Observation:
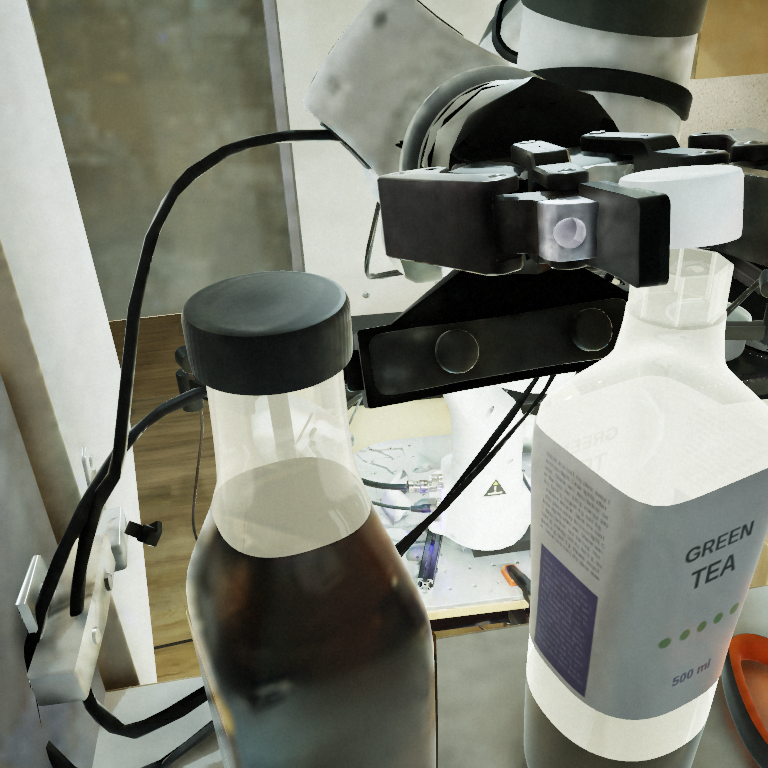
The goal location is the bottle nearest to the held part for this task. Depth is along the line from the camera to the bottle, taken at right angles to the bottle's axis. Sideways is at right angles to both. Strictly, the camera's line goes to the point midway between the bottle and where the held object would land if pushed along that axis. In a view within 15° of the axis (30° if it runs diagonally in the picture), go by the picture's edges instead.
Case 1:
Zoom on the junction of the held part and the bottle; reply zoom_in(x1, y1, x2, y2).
zoom_in(558, 140, 768, 350)
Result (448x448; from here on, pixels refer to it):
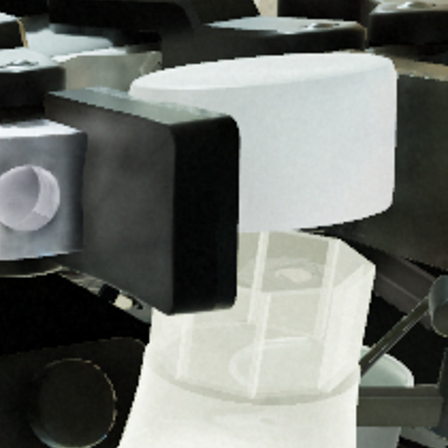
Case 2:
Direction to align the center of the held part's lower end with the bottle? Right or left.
Right
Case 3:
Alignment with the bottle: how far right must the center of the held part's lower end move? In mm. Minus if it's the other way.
1.8
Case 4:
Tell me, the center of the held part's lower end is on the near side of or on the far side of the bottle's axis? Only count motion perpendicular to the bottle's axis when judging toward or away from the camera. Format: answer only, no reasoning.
Far side
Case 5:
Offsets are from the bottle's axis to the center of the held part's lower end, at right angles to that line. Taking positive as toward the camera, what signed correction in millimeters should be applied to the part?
+2.2 mm
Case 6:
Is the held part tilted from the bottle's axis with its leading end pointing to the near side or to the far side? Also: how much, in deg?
Near side, 8.4°
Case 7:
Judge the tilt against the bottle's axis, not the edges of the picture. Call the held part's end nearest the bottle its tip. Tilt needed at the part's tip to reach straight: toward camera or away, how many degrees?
Away, 8.4°
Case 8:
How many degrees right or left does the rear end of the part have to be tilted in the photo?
7.4° right.
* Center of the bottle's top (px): [266, 259]
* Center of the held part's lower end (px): [257, 208]
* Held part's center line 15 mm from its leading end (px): [258, 84]
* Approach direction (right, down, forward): [0.05, 0.87, 0.49]
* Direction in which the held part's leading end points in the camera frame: [0.12, 0.94, 0.32]
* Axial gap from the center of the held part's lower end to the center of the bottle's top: 5.6 mm
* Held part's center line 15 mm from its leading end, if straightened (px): [274, 87]
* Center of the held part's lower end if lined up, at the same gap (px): [272, 215]
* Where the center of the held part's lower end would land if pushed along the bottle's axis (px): [251, 251]
